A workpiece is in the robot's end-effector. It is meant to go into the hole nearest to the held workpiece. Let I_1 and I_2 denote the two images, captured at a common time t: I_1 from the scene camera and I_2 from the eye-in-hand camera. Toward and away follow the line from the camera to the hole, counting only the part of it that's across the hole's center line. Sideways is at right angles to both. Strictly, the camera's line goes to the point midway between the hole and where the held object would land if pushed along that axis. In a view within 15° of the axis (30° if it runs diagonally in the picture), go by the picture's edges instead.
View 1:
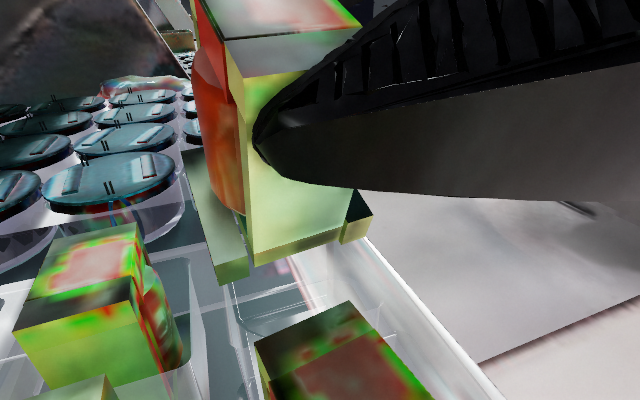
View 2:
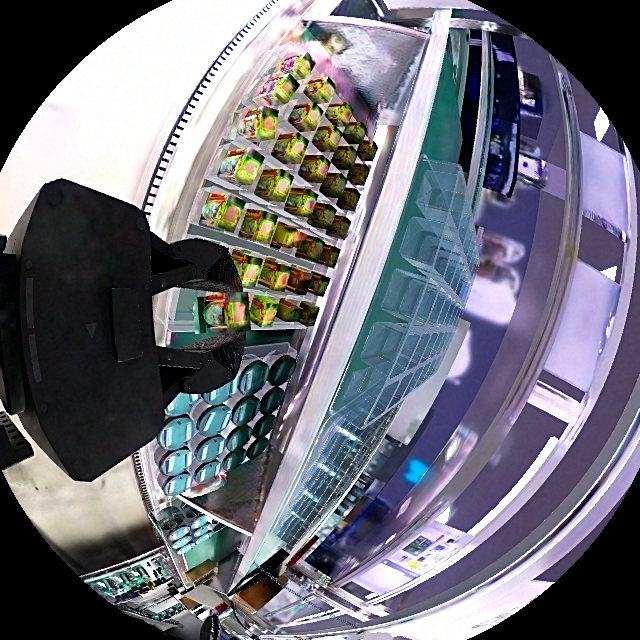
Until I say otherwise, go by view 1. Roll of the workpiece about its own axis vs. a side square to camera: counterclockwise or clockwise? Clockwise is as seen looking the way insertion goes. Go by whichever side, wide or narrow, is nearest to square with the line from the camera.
counterclockwise
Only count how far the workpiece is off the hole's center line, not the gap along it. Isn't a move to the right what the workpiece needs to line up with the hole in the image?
Yes
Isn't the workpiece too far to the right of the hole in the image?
No
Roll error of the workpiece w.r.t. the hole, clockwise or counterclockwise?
counterclockwise
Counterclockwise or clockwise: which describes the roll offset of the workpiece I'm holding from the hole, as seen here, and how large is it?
Counterclockwise, 6°.
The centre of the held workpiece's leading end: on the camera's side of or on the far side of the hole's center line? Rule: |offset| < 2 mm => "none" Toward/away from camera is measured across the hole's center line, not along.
none
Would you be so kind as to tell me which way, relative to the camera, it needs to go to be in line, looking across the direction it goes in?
Away from the camera
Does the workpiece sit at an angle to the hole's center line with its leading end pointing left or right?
left
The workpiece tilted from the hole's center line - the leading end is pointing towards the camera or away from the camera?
away
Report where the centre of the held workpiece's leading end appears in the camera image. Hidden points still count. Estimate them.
(273, 217)
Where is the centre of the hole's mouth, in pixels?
(292, 273)
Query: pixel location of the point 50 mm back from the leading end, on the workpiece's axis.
(277, 21)
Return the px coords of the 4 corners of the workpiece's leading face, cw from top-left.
(200, 196), (308, 169), (348, 240), (227, 281)
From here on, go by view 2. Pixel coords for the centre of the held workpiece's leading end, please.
(207, 314)
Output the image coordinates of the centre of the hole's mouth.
(194, 306)
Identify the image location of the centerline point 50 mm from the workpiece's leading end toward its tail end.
(238, 312)
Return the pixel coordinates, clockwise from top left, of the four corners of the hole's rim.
(181, 285), (215, 289), (206, 325), (173, 325)
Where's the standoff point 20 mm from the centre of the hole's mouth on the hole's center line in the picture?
(203, 314)
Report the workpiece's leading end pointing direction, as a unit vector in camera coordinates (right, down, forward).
[-0.84, 0.02, 0.53]
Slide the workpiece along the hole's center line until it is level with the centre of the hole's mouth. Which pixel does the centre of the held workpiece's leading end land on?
(197, 306)
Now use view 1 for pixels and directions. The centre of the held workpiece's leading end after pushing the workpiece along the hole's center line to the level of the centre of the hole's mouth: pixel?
(280, 278)
